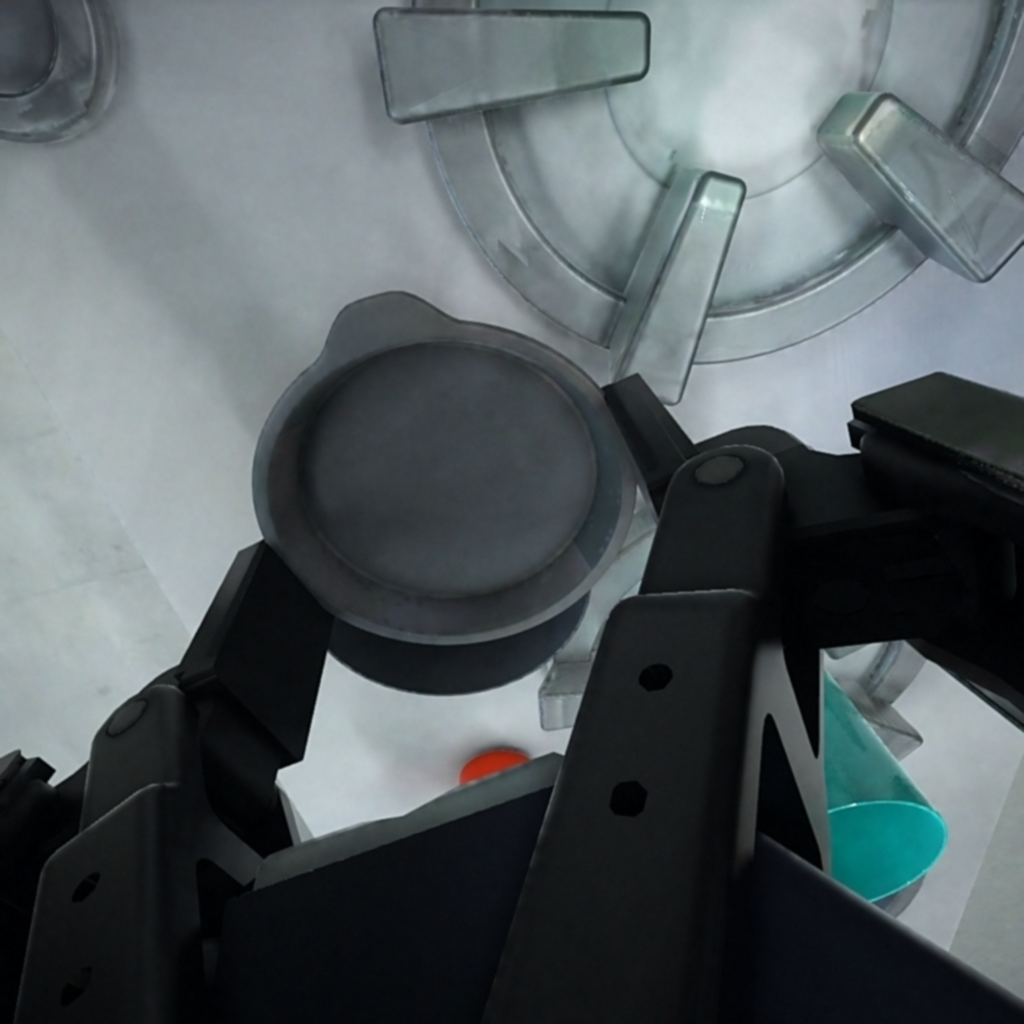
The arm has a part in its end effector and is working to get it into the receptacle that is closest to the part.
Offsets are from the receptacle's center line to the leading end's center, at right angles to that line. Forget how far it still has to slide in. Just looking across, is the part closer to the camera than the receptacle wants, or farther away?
closer
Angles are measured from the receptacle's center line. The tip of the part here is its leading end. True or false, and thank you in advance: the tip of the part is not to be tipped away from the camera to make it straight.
False
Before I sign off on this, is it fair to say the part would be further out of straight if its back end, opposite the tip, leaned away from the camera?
Yes
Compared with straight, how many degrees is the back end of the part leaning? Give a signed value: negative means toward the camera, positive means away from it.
+2.0°
